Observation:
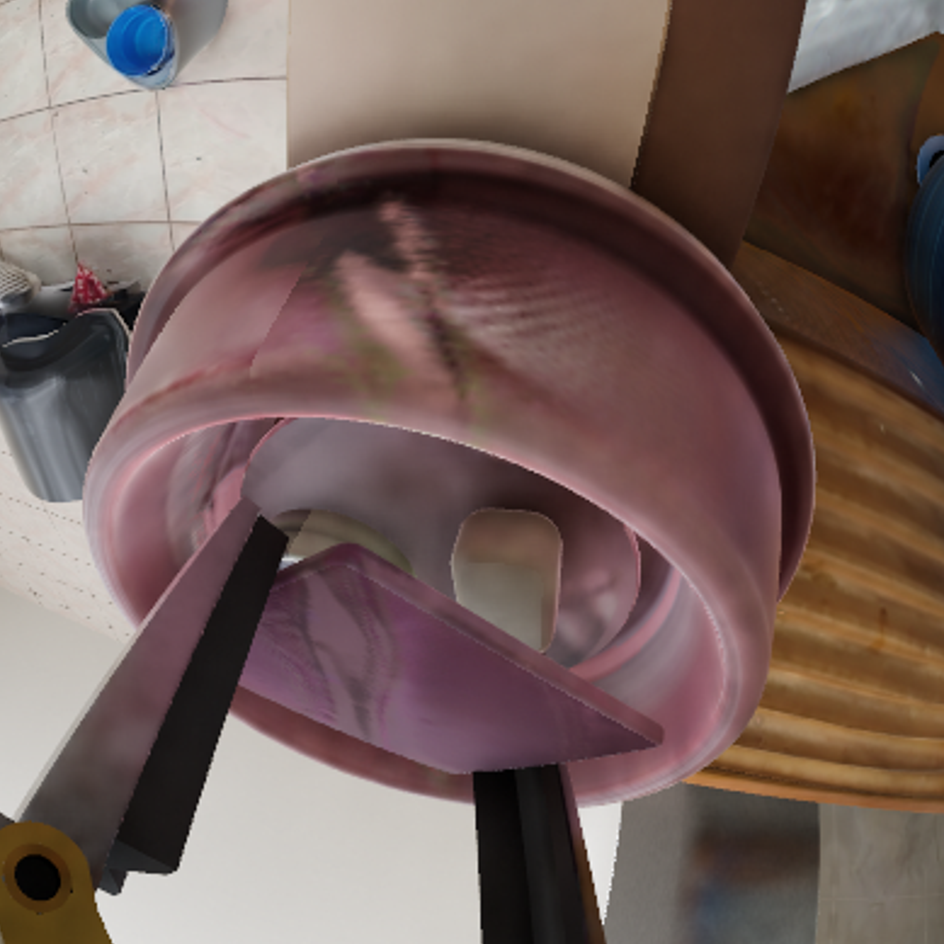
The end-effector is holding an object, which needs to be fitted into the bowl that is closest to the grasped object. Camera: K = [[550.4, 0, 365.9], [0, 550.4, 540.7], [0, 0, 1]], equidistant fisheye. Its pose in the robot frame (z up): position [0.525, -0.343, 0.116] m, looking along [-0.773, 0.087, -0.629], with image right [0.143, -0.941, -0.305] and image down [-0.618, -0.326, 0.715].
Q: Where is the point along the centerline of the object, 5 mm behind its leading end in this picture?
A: (390, 695)

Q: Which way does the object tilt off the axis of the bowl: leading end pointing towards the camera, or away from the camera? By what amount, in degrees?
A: 0°

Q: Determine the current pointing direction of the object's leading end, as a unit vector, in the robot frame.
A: [0.01, 0.00, -1.00]

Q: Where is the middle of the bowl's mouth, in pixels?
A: (384, 689)

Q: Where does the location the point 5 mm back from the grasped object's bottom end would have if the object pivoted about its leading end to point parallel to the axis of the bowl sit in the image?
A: (390, 695)

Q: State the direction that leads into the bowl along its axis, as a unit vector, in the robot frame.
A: [0.00, 0.00, -1.00]

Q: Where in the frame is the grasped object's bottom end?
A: (397, 675)

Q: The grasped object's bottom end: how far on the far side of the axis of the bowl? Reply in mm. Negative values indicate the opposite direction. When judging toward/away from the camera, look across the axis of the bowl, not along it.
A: -13.0

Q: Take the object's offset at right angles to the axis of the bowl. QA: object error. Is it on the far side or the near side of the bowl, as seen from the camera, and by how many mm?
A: Near side, 13.0 mm

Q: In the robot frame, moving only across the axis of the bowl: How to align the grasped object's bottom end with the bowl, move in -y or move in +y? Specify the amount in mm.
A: +y, 1.0 mm

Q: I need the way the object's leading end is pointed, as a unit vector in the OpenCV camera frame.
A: [0.31, -0.72, 0.62]

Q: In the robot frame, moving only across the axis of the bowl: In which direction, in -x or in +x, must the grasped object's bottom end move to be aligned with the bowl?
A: -x
